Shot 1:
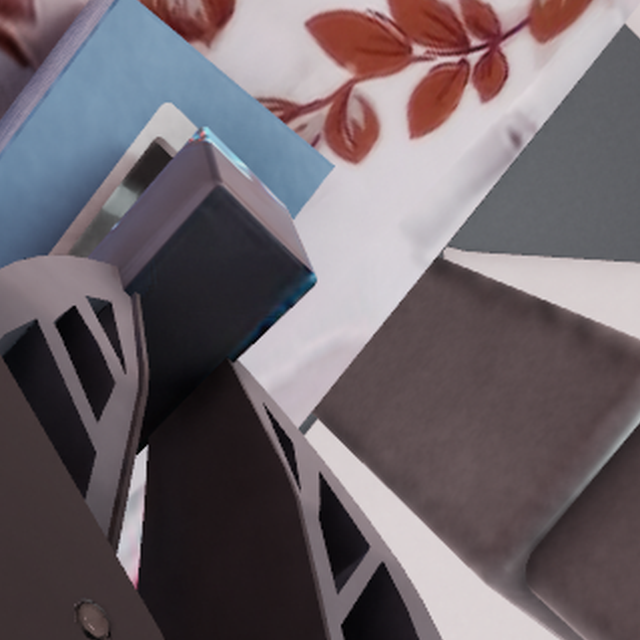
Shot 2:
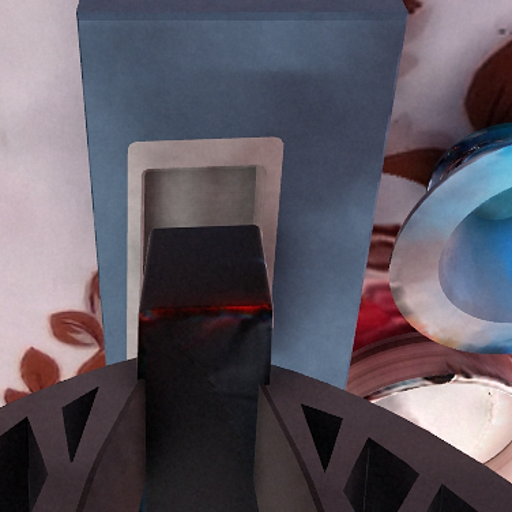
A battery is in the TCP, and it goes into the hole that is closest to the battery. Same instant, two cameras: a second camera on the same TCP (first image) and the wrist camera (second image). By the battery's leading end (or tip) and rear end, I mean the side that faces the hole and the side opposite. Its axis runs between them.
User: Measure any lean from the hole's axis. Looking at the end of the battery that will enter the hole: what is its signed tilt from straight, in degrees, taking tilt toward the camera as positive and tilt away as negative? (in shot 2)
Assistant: -15°
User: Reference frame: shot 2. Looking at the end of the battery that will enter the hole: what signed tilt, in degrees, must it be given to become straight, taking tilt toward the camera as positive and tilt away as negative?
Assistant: 15°
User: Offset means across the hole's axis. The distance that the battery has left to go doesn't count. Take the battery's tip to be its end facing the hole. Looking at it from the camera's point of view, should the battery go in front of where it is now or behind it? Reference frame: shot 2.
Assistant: front
